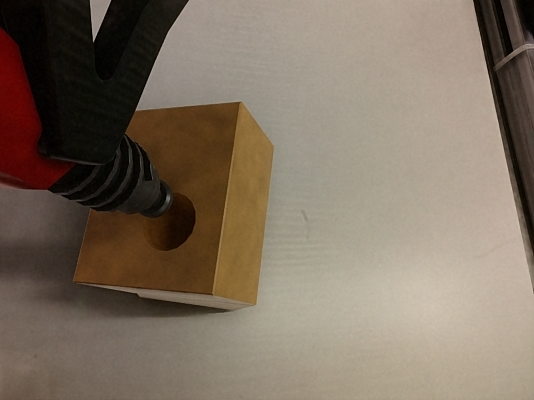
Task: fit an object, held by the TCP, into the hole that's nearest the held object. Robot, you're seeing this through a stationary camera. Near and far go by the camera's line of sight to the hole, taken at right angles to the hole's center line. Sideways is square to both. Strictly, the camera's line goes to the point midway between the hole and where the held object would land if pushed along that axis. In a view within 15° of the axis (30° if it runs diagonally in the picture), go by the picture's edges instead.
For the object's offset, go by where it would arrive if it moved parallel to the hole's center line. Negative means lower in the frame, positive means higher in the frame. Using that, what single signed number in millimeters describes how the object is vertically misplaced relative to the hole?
+4.3 mm

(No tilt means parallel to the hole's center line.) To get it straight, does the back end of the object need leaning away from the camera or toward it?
Away from the camera

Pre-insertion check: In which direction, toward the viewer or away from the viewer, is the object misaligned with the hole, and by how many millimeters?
Toward the viewer, 4.6 mm

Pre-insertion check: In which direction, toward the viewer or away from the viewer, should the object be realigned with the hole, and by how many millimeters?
Away from the viewer, 4.6 mm
